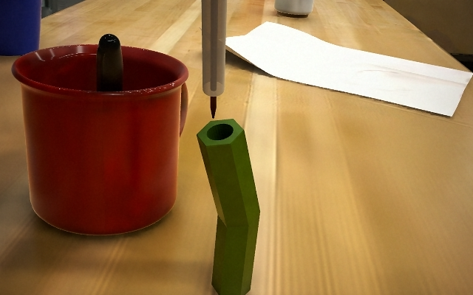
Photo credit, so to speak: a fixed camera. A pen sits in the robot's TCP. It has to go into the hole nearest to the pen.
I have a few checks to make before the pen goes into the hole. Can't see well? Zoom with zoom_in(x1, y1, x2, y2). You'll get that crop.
zoom_in(150, 40, 260, 150)
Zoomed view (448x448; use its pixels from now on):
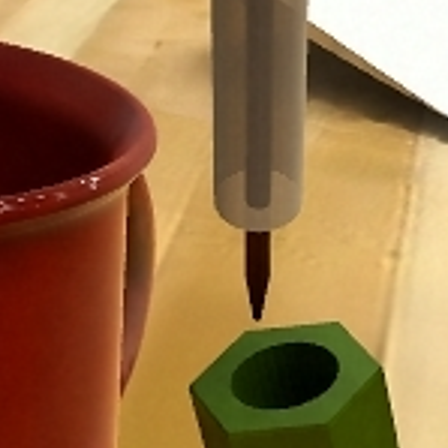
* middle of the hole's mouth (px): (284, 375)
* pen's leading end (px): (257, 317)
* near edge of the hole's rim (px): (292, 407)
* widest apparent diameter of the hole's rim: 111 px
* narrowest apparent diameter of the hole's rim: 64 px
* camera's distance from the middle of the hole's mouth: 20.3 cm
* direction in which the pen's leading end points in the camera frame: [-0.04, 0.62, 0.78]
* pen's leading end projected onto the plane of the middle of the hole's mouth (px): (263, 342)
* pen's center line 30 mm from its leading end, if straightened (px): (191, 40)
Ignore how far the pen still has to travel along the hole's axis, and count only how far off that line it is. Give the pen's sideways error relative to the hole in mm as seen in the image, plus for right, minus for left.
-1.3 mm
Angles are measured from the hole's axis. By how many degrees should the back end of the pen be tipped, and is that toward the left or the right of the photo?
9°, toward the left.
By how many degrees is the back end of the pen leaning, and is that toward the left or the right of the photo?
9°, toward the right.
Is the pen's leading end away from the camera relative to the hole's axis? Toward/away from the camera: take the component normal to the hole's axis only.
yes
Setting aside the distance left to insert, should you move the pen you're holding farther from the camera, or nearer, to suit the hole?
Nearer
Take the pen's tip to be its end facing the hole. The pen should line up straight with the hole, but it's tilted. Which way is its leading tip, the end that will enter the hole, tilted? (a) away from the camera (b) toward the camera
a
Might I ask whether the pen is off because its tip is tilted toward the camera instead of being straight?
No
